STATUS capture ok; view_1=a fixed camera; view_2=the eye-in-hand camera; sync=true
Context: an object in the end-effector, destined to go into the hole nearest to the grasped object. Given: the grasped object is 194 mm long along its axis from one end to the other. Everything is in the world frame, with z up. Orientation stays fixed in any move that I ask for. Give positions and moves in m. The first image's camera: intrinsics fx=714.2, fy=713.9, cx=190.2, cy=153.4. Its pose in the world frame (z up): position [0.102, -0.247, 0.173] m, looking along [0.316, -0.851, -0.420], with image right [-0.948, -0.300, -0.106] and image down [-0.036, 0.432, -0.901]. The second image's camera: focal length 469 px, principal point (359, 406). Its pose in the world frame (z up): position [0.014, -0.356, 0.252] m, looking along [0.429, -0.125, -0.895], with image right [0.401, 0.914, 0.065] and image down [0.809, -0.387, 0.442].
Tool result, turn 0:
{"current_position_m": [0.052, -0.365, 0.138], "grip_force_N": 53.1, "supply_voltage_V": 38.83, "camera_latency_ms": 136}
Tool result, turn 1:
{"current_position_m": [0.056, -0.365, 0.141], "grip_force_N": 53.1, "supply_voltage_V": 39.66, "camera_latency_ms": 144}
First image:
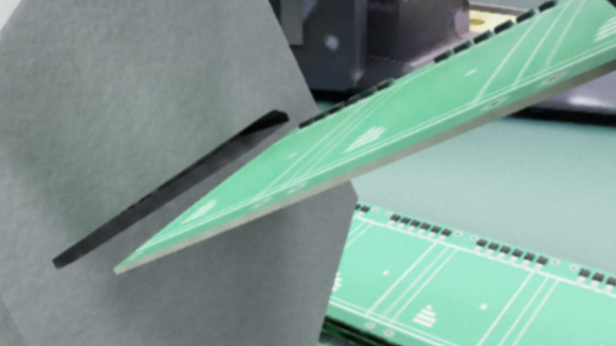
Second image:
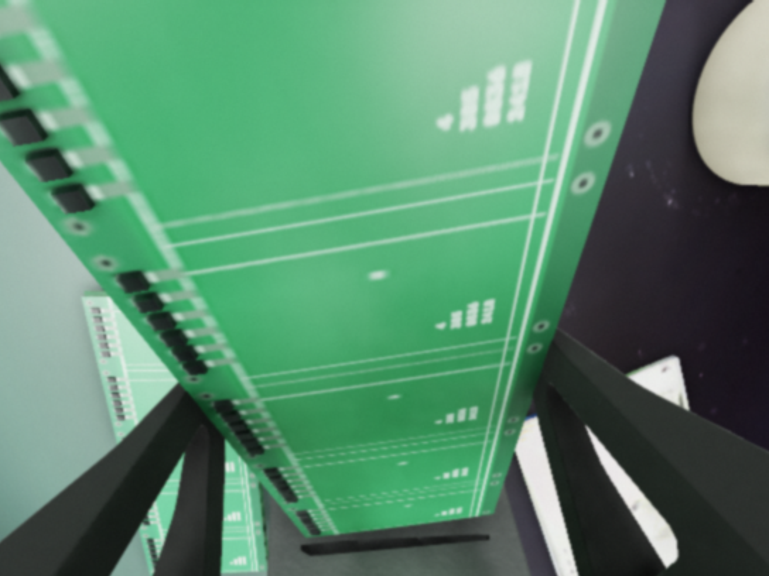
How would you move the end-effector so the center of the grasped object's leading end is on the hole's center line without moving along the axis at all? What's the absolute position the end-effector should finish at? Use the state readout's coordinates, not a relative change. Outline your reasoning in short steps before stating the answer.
Now at [0.056, -0.365, 0.141]
Move by [0.001, -0.001, 0.003]
x: 0.056 + 0.001 = 0.057
y: -0.365 - 0.001 = -0.366
z: 0.141 + 0.003 = 0.144
So: [0.057, -0.366, 0.144]
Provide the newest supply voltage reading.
39.66 V
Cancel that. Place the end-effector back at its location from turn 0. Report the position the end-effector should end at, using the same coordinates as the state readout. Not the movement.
[0.052, -0.365, 0.138]
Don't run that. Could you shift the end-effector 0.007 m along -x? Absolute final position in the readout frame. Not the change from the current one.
[0.049, -0.365, 0.141]
